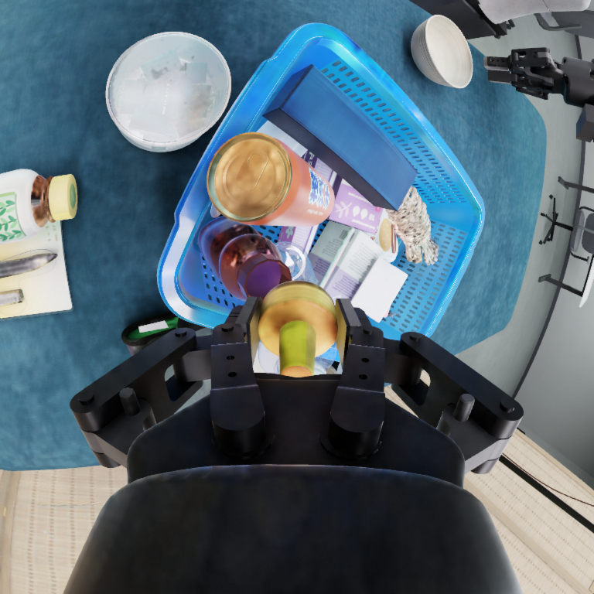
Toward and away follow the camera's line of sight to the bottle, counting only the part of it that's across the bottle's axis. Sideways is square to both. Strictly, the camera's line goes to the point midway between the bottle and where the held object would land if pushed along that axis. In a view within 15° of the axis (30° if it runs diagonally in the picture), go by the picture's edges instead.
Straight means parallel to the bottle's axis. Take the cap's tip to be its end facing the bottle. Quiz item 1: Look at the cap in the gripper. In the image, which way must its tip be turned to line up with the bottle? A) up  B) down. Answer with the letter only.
B
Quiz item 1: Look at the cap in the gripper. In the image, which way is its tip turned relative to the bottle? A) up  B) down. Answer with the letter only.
A
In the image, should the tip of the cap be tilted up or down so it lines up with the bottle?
down
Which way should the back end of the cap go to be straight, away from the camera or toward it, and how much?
Away from the camera, 12 degrees.
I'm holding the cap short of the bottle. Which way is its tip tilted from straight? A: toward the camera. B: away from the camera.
B
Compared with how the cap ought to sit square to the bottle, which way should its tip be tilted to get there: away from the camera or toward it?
Toward it
